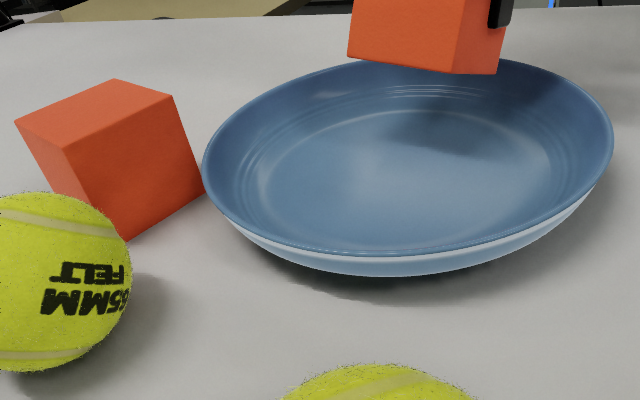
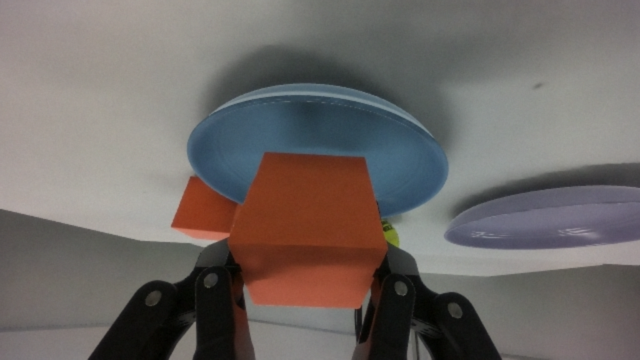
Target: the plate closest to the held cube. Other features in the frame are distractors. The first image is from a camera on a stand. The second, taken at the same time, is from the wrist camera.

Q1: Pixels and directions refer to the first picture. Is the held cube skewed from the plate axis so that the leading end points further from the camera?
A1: No

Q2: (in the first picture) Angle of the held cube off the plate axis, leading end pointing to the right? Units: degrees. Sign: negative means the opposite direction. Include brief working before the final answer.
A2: Leading end at (422, 66)
30 mm back along its center line: (433, 6)
If it were straight, that would be at (420, 9)
The difference has a component of 13.8 px to the right
At about 2.01 px/mm, that's 13.8 / 2.01 = 6.9 mm
Its tail end leans asin(6.9 / 30) = 13° that way, so its leading end points to the left
Final answer: -13

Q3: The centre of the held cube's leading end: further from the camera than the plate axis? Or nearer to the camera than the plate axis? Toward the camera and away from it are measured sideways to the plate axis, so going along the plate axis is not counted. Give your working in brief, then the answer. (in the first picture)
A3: The first picture: leading end at (422, 66), plate at (392, 123)
The second picture: leading end at (313, 191), plate at (316, 189)
Let g be the gap along the axis, d the offset away from the first picture's camera, and s the offset to the right in the first picture
s ≈ 17.3 mm
In the first picture it looks 28.9 mm out along the axis: 0.89 g + 0.46 d - 0.02 s = 28.9
In the second picture it looks 1.4 mm out along the axis: 0.91 g - 0.35 d - 0.22 s = 1.4
Solving: g = 17.3 mm, d = 30.1 mm
Final answer: Further

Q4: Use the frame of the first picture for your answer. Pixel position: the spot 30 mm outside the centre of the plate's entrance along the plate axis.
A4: (387, 67)

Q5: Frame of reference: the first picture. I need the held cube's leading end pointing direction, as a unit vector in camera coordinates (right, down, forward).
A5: [-0.12, 0.94, 0.32]

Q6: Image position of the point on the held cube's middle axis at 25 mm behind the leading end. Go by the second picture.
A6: (311, 221)

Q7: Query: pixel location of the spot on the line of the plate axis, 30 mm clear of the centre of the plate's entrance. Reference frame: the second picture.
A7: (312, 223)

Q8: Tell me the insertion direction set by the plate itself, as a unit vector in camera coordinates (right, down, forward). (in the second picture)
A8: [0.08, -0.89, 0.45]

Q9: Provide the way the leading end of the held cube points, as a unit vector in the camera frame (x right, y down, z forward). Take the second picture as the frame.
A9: [0.02, -0.65, 0.76]

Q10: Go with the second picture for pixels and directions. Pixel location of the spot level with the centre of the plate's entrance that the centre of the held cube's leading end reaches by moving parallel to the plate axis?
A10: (315, 169)

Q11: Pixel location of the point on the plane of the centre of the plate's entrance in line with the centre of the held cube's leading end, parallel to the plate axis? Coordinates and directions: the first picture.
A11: (423, 96)

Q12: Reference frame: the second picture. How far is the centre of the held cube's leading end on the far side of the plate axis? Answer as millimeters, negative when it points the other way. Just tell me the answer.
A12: -34.9

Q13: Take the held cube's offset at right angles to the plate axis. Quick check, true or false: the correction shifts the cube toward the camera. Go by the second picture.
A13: False
